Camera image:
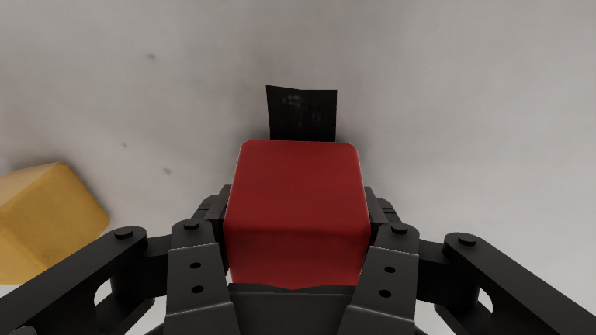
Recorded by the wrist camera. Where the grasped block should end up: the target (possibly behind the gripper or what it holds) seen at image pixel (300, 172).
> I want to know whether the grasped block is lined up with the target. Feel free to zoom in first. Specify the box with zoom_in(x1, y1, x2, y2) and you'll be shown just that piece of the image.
zoom_in(160, 0, 460, 300)
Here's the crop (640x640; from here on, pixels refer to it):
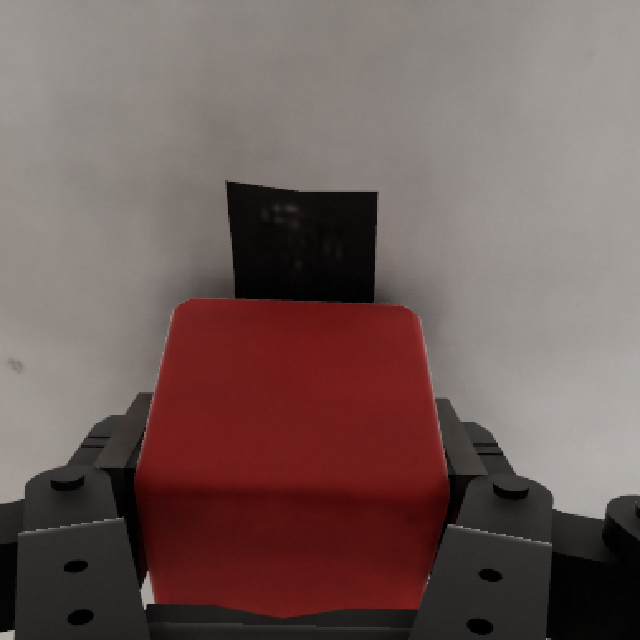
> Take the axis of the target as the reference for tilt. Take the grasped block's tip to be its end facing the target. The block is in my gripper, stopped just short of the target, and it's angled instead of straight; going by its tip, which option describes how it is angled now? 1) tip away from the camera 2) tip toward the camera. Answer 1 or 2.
2
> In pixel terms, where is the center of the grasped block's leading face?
[293, 383]
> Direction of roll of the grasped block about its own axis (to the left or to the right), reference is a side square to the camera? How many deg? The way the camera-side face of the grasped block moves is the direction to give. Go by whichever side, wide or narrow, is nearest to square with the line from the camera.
right, 1 degree
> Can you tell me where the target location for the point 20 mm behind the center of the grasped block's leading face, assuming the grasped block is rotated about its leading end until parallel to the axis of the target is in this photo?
[272, 446]
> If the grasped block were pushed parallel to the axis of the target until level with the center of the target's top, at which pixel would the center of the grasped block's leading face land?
[300, 365]
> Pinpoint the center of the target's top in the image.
[298, 367]
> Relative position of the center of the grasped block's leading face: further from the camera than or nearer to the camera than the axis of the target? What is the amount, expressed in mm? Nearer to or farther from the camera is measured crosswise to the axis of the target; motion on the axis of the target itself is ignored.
nearer, 0.6 mm
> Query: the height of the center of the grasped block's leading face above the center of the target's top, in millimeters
6.7 mm
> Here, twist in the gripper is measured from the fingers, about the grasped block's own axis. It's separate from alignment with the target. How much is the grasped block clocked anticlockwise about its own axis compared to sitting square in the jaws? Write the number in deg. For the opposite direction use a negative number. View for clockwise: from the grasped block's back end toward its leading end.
-1
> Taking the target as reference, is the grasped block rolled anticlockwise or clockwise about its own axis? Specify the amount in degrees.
clockwise, 1 degree
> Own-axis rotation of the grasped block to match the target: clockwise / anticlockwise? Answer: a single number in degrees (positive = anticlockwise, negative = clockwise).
1
